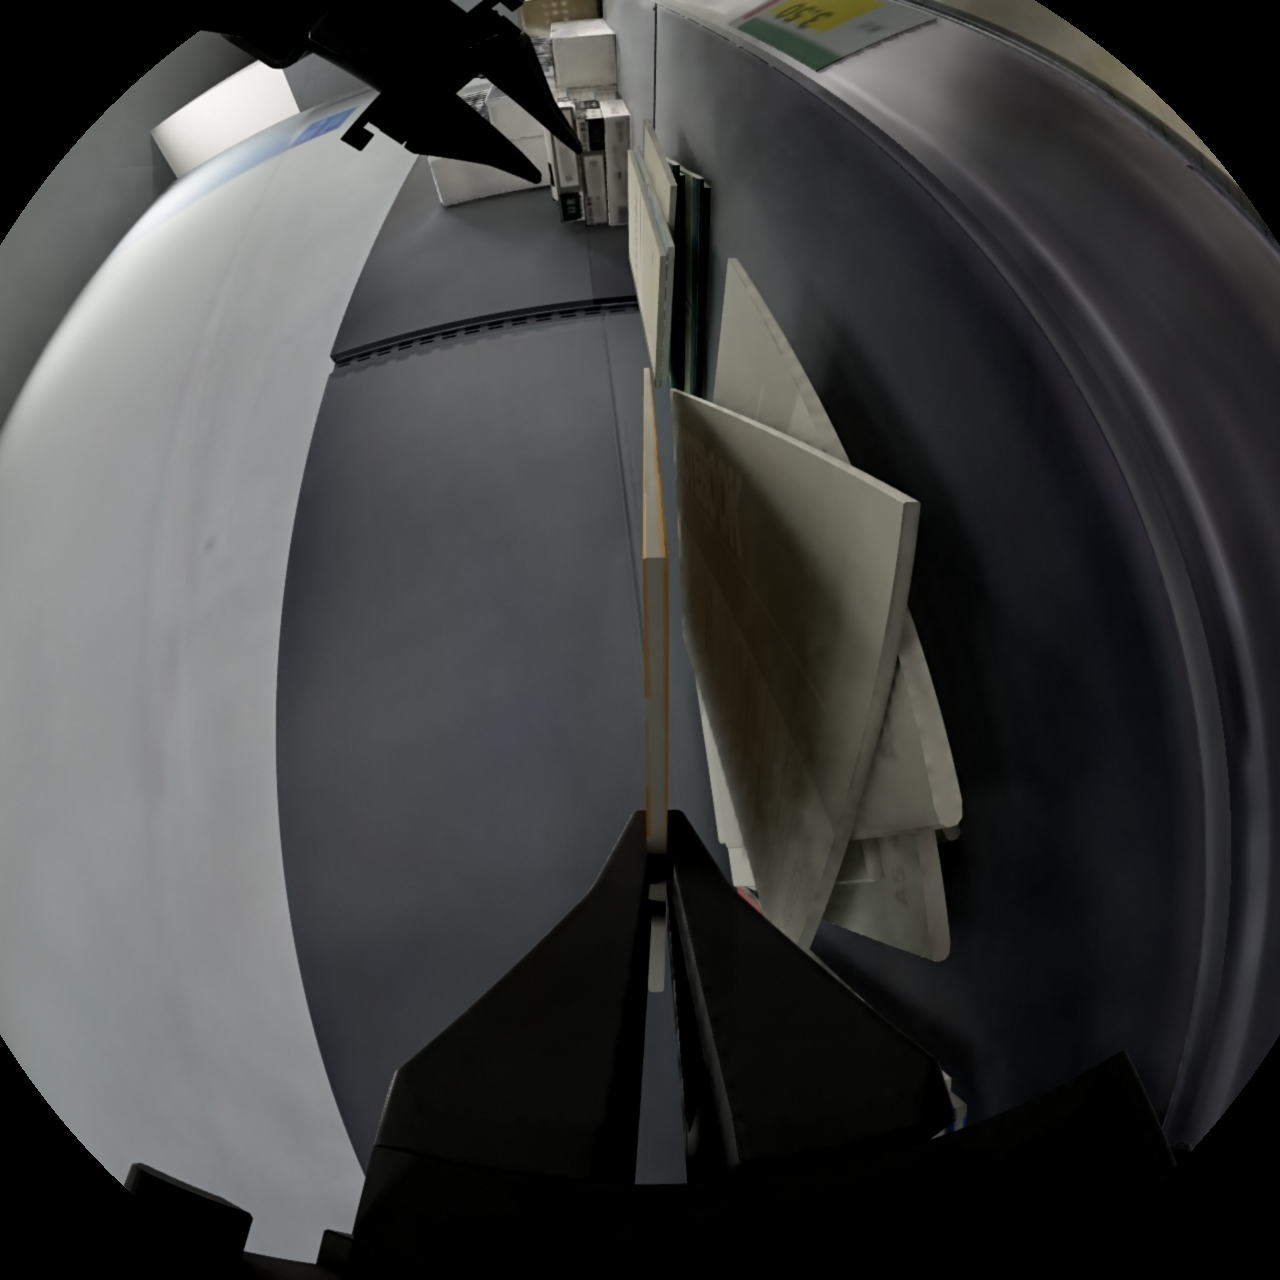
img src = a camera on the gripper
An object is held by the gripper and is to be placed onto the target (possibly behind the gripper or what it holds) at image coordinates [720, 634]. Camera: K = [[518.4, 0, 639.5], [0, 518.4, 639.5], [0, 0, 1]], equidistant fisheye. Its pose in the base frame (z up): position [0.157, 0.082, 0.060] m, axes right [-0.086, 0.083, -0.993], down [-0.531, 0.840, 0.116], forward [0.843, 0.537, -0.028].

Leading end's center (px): (657, 612)
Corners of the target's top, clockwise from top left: (669, 418), (883, 612), (780, 986), (683, 640)
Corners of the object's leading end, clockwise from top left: (649, 367), (668, 557), (664, 991), (655, 622)
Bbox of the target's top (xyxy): [669, 418, 883, 986]
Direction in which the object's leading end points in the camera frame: [1.00, -0.02, -0.02]
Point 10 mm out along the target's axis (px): (691, 637)
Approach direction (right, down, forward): [0.99, -0.12, 0.03]
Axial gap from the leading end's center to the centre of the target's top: 21.1 mm
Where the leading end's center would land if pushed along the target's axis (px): (720, 605)
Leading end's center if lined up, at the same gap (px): (659, 641)

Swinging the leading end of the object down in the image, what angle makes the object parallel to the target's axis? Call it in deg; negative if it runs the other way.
-5

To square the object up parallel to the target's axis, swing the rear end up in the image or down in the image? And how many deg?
Down, 5°

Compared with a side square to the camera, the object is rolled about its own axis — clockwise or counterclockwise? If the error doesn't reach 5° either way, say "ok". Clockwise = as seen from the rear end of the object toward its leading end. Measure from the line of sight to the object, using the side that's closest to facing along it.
Clockwise

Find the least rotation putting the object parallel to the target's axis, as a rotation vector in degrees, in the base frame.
[-3, -5, 0]

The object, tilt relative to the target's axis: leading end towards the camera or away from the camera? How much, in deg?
Towards, 3°

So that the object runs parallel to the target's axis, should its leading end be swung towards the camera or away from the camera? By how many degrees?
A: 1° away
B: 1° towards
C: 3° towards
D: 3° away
D

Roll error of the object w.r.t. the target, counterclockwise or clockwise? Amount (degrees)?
Clockwise, 4°

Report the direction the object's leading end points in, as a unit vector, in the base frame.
[-0.10, 0.05, -0.99]

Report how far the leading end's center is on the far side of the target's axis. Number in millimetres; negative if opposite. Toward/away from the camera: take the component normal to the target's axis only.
-6.3
